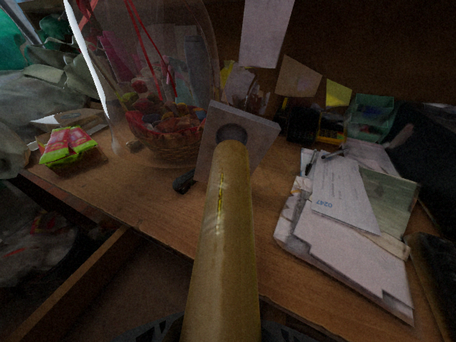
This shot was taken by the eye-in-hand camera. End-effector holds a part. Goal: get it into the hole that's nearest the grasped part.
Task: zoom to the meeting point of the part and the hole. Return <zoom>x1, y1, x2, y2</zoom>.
<zoom>120, 70, 370, 320</zoom>
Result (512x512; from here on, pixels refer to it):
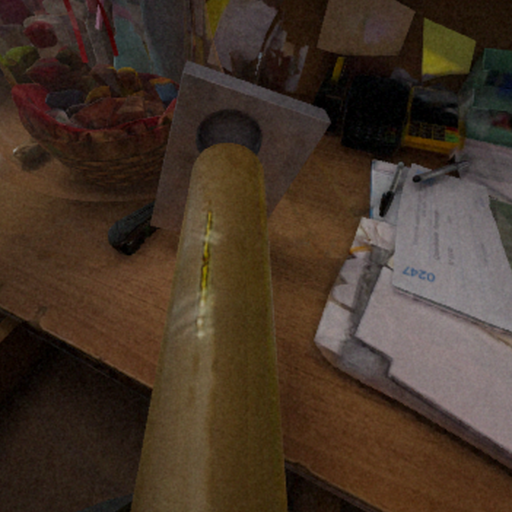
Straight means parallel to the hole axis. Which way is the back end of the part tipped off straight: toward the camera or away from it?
The back end is tipped away from the camera.
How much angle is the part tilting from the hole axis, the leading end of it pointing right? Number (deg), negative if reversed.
1
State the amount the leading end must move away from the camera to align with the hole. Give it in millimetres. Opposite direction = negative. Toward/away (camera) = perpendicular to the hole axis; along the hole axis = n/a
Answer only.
0.8
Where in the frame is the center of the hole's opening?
(228, 141)
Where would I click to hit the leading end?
(228, 170)
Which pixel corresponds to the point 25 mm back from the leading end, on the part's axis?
(226, 200)
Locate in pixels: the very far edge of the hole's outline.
(227, 168)
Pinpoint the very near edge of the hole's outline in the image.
(229, 109)
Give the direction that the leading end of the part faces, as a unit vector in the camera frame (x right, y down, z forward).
[0.05, -0.76, 0.64]
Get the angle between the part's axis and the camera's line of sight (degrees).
42
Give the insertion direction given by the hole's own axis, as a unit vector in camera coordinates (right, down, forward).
[0.03, -0.70, 0.72]
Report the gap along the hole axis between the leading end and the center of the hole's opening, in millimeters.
35.2
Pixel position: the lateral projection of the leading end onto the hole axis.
(227, 171)
